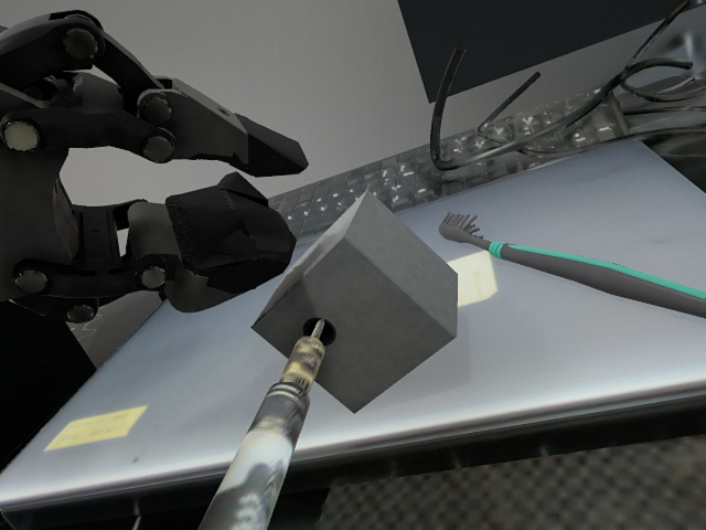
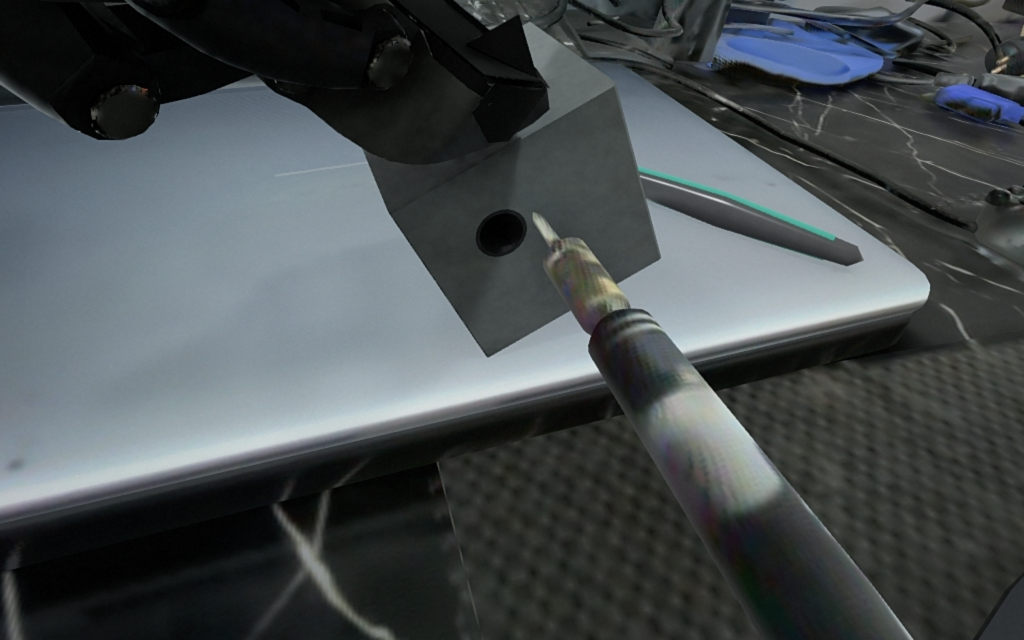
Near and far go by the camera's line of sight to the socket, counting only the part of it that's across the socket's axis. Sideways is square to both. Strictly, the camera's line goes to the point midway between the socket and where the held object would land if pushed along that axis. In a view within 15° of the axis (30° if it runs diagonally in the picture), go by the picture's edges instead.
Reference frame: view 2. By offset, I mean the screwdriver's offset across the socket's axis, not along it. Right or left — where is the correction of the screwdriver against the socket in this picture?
Left
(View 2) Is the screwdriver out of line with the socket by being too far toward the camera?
Yes
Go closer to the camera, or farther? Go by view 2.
Farther.
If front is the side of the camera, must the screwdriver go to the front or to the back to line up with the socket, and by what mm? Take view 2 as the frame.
To the back, 2.8 mm.
